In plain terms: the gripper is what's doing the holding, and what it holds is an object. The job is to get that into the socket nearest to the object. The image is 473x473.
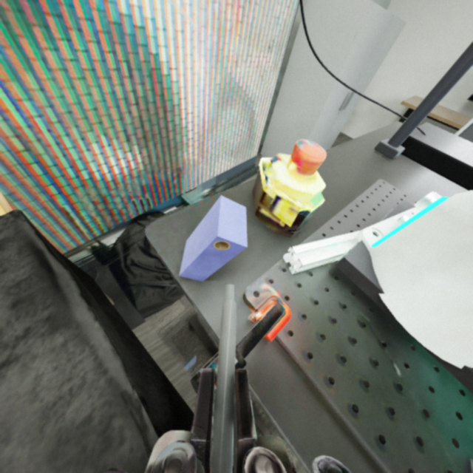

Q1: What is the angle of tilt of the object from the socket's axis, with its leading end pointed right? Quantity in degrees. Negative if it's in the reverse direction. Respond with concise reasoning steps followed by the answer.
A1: Leading end at (230, 285)
50 mm back along its center line: (226, 369)
If it were straight, that would be at (227, 369)
The difference has a component of 1.5 px left
At about 1.75 px/mm, that's 1.5 / 1.75 = 0.9 mm
Its back end leans asin(0.9 / 50) = 1° that way, so its leading end points right
Answer: 1
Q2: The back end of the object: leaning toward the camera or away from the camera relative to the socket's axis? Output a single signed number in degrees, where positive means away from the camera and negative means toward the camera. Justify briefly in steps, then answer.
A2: If it were straight, the object would be seen about 69° from end-on
It's seen about 69° from end-on
Its back end leans 69 - 69 = 0°
Answer: 0
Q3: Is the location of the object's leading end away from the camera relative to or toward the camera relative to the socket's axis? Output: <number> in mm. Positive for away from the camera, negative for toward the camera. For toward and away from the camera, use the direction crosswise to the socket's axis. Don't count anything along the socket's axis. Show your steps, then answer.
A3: Leading end at (230, 285), socket at (221, 245)
Gap along the axis ≈ 33.8 mm
Pushed straight in, it lands at (231, 247)
Its miss has a component of 1.2 px away from the camera
Scale that way ≈ 0.65 px/mm
Offset = 1.2 / 0.65 = 1.8 mm
Answer: 1.8
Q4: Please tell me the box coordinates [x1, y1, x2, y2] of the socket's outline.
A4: [215, 241, 228, 249]
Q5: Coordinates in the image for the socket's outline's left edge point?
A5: (214, 245)
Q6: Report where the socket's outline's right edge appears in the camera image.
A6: (228, 245)
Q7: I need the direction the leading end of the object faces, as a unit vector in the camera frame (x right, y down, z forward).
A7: [0.03, -0.80, 0.60]
